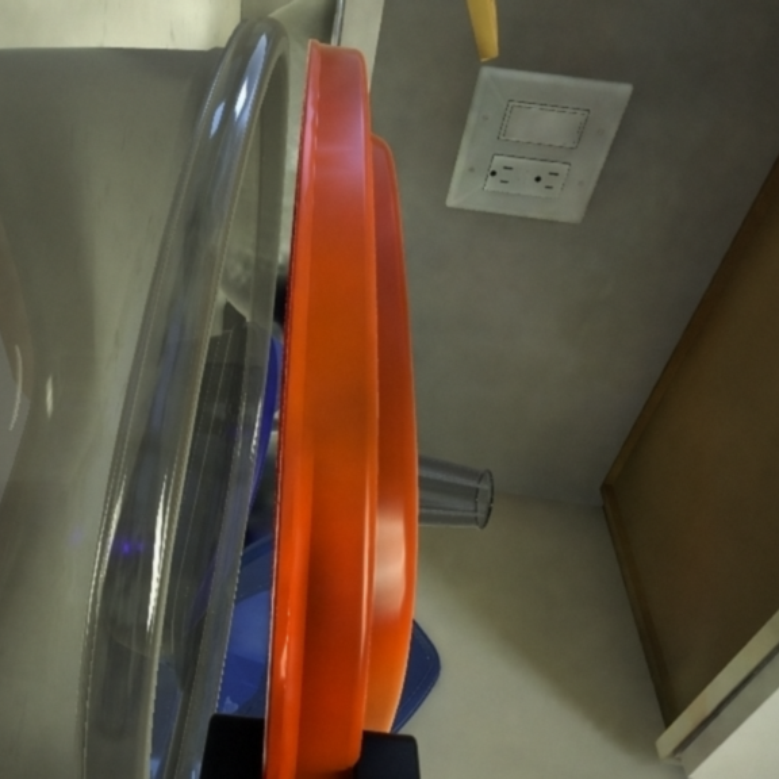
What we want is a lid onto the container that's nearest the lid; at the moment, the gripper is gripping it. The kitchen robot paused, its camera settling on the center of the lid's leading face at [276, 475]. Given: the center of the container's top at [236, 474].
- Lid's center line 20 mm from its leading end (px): [363, 480]
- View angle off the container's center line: 86°
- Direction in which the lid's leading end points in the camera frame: [-1.00, -0.06, 0.02]
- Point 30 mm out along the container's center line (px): [367, 493]
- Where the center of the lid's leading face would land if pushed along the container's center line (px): [237, 469]
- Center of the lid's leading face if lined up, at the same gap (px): [275, 480]
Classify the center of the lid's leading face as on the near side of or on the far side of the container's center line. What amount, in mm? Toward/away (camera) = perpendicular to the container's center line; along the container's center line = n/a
Unclear from this view: somewhere between 6.0 mm to the near side and 13.0 mm to the far side. I'd look again from closer, or from another side.
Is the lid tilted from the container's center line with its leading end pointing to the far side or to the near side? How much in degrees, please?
Near side, 1°
